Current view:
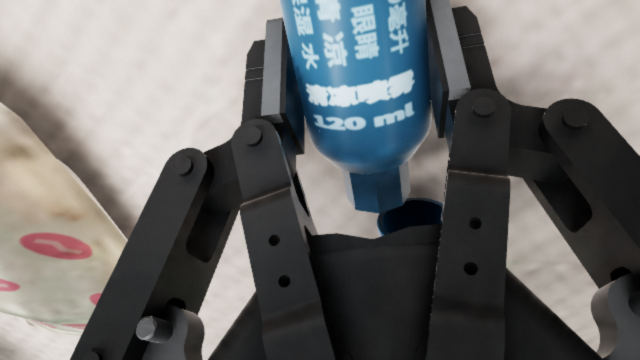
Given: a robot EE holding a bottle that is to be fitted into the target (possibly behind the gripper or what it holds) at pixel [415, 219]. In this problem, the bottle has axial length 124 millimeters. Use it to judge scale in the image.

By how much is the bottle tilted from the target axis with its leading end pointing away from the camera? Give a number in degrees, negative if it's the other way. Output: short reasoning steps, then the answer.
Leading end at (378, 194)
50 mm back along its center line: (359, 56)
If it were straight, that would be at (363, 55)
The difference has a component of 0.0 px closer to the camera
At about 1.01 px/mm, that's 0.0 / 1.01 = 0.0 mm
Its tail end leans asin(0.0 / 50) = 0° that way
Final answer: 0
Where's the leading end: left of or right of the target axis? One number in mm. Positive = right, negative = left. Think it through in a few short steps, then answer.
Leading end at (378, 194), target at (415, 219)
Gap along the axis ≈ 11.0 mm
Pushed straight in, it lands at (381, 219)
Its miss has a component of 34.6 px left
Scale that way ≈ 2.78 px/mm
Offset = 34.6 / 2.78 = 12.4 mm
Final answer: -12.4
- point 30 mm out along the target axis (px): (411, 146)
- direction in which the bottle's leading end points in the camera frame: [0.18, 0.83, 0.52]
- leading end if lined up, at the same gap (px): (414, 194)
